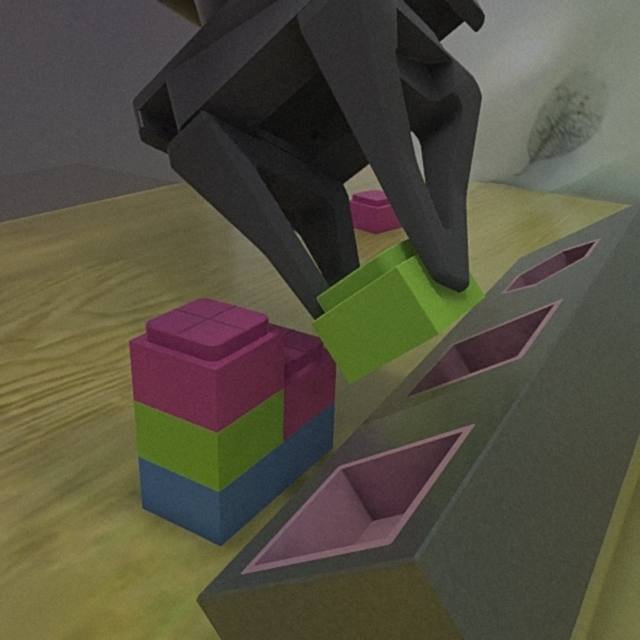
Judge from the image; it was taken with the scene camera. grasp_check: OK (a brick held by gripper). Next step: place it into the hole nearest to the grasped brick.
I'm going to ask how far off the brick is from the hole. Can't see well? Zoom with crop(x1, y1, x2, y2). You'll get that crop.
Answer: crop(260, 180, 640, 560)
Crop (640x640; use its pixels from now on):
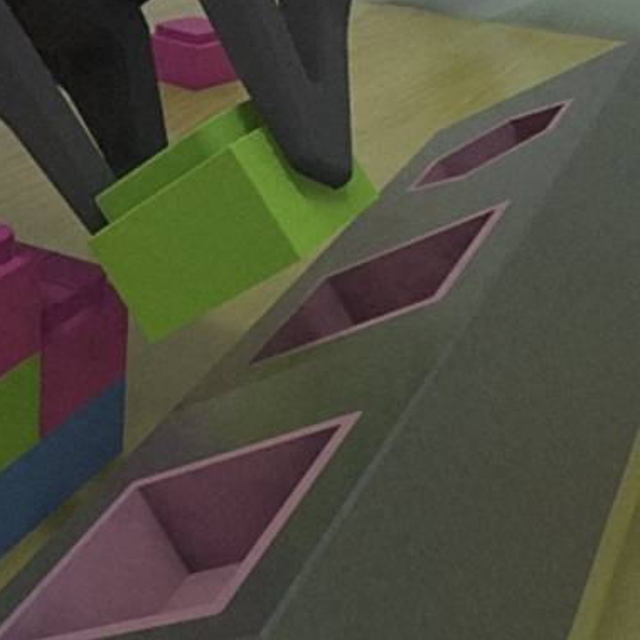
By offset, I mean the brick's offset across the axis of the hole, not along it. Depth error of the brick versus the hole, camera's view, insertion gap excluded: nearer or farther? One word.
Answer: nearer
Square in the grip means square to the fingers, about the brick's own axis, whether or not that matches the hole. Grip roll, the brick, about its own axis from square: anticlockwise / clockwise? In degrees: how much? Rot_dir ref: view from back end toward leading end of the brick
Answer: clockwise, 9°
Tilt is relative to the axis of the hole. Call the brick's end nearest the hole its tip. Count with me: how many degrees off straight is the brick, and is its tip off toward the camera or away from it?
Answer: 6 degrees, toward the camera.
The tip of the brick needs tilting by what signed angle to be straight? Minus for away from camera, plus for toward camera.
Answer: -6°
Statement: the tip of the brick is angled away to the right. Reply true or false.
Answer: true
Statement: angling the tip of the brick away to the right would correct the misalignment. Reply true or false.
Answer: false
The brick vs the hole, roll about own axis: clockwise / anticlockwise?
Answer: anticlockwise
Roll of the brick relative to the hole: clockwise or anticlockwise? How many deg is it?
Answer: anticlockwise, 2°
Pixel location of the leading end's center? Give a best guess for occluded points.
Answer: (266, 269)
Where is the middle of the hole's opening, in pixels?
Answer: (372, 286)
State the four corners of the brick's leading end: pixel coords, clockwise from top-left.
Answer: (149, 344), (238, 276), (380, 195), (302, 259)
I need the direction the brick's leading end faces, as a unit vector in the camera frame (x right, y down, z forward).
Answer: [0.53, 0.85, -0.03]
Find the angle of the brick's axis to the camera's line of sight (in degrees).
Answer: 86°
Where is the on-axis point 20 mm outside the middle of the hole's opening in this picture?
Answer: (311, 181)
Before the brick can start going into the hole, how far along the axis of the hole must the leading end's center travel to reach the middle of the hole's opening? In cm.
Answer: 1.20 cm
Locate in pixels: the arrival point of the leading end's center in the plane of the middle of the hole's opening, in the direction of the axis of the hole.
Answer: (304, 332)
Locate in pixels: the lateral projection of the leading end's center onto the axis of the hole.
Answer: (336, 223)
